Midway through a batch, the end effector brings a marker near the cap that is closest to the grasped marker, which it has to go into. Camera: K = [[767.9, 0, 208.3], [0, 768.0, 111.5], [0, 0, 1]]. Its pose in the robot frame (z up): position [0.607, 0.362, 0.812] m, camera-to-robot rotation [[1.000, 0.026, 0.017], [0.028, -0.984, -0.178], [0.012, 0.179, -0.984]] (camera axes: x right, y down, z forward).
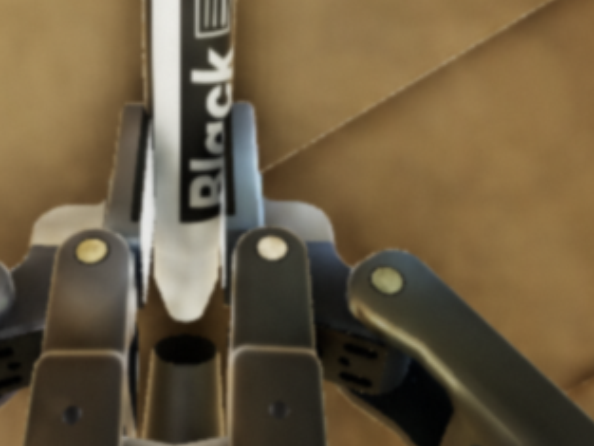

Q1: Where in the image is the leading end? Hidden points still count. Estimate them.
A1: x=185, y=309
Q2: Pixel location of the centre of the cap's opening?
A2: x=185, y=350
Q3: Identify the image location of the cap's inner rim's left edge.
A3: x=153, y=349
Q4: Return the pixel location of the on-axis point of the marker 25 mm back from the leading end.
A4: x=186, y=216
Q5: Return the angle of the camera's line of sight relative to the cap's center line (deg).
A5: 63
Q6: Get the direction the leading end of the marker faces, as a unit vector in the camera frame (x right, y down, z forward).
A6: [-0.02, 0.92, 0.40]
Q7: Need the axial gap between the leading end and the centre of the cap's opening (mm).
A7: 8.9
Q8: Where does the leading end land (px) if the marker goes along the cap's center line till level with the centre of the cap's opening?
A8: x=185, y=346
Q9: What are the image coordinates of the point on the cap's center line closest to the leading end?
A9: x=186, y=313
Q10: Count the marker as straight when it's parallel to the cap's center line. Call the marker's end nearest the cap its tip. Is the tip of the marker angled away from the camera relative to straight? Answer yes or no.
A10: yes
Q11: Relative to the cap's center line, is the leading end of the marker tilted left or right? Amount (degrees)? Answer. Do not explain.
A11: 1 deg right
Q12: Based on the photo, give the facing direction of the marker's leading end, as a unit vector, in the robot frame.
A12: [0.01, -0.97, -0.23]
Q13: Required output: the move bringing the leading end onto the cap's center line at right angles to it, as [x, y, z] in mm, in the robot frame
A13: [0.1, 0.0, 2.1]
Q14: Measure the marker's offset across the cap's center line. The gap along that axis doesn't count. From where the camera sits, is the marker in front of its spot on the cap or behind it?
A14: behind
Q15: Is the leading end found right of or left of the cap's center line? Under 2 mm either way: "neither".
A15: neither
